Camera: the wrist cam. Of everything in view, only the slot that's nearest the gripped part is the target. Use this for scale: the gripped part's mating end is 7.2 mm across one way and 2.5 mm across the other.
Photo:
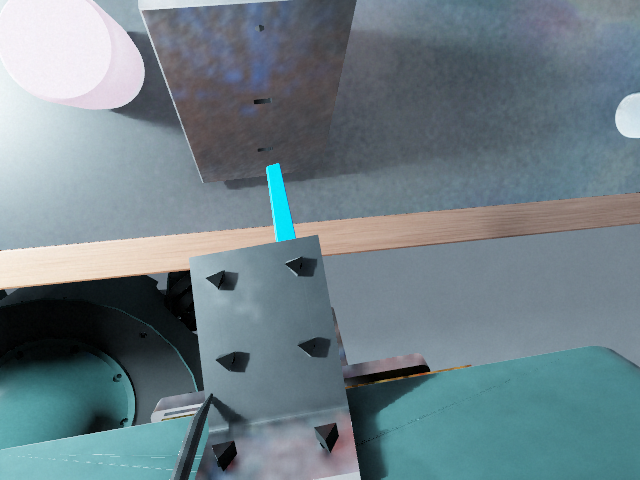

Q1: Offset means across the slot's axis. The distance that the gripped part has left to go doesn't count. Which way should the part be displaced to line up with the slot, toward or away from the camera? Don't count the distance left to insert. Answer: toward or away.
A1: toward
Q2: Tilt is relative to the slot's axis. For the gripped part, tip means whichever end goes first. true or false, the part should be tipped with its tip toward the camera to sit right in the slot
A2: false
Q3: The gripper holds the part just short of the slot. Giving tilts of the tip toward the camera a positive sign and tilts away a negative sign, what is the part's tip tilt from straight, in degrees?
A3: +6°
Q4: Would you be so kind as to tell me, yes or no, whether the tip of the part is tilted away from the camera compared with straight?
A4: No
